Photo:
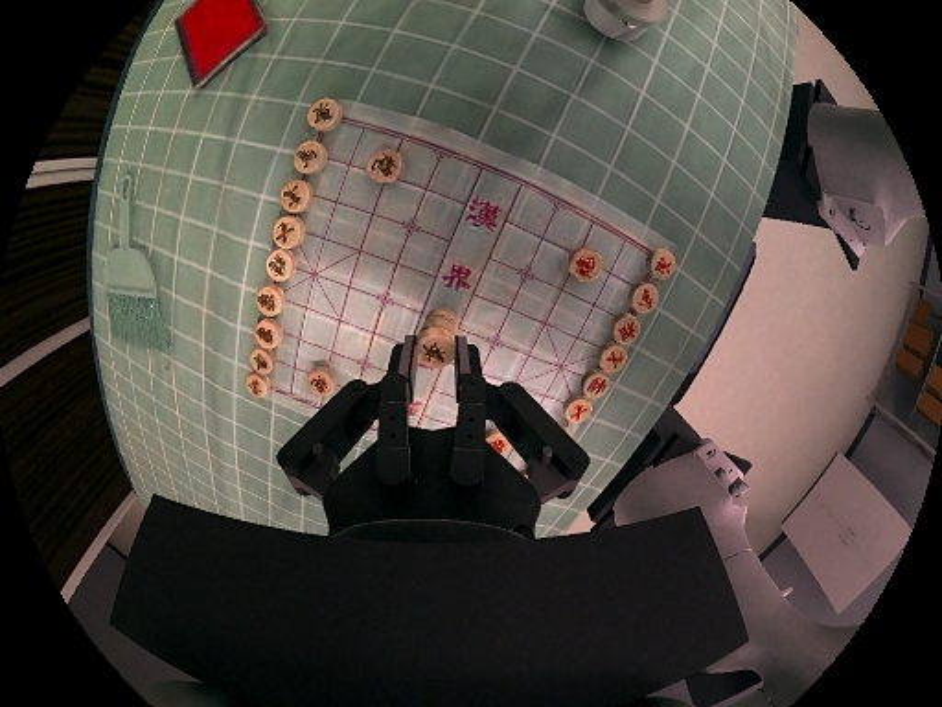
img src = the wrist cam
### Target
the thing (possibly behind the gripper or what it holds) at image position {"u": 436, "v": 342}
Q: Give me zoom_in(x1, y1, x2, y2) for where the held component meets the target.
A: zoom_in(340, 250, 530, 440)
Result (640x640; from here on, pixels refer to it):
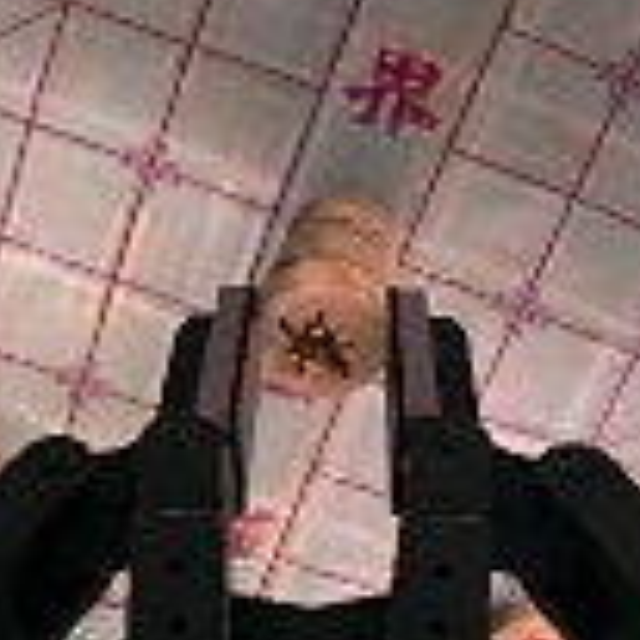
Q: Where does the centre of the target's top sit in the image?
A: (323, 309)
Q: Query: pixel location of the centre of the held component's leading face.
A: (323, 313)
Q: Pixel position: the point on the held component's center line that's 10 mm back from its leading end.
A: (321, 346)
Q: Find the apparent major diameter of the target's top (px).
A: 131
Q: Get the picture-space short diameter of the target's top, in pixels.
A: 120
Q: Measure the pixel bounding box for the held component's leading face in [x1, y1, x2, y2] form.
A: [255, 256, 390, 367]
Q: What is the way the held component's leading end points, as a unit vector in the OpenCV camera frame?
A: [-0.06, -0.60, 0.80]
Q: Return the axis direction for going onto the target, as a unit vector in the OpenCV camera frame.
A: [-0.02, -0.40, 0.92]
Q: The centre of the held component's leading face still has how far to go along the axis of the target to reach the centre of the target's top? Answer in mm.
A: Unclear from this far: roughly 1 to 23 mm. A closer look would settle it.
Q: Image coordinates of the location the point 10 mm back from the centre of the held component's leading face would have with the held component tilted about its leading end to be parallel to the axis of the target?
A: (318, 334)
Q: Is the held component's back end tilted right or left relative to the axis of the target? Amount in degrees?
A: Unclear from this view: probably between 18.0° left and 10.0° right. I'd look again from closer, or from another side.
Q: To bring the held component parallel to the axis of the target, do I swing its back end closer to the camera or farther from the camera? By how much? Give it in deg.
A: Can't tell exactly from this view: probably between 34.0° closer and 5.0° closer. A closer look or another angle would help.
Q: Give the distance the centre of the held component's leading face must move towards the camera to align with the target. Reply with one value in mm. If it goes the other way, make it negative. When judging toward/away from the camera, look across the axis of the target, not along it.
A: -1.6
